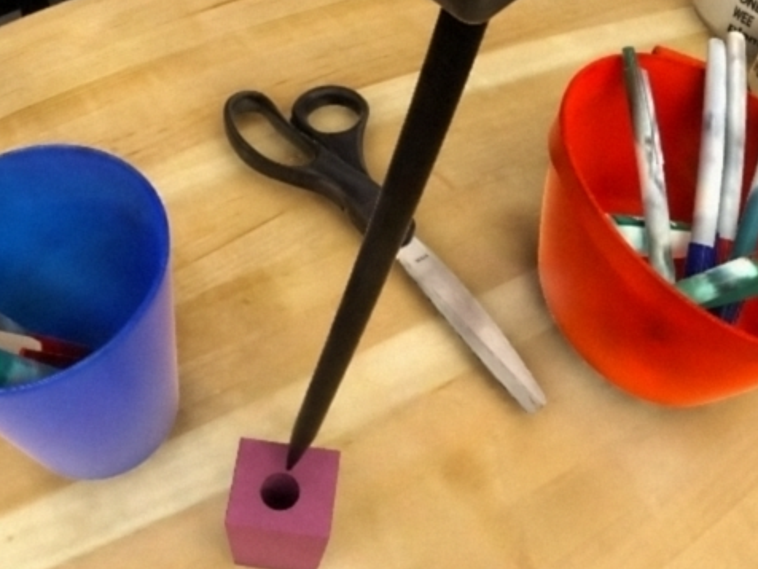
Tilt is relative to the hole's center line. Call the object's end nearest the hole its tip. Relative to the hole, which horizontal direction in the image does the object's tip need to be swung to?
Right
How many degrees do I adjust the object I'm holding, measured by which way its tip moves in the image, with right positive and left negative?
9°
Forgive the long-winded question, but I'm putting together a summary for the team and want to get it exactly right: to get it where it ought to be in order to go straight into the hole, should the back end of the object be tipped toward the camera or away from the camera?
Toward
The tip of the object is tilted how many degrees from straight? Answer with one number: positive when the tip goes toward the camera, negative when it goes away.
+7°
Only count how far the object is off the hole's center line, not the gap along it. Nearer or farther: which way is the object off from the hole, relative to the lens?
Farther
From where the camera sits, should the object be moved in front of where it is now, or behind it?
in front
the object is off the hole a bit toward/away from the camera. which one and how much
away, 6 mm
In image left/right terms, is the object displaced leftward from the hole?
No
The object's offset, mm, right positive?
2 mm
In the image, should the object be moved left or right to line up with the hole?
Left
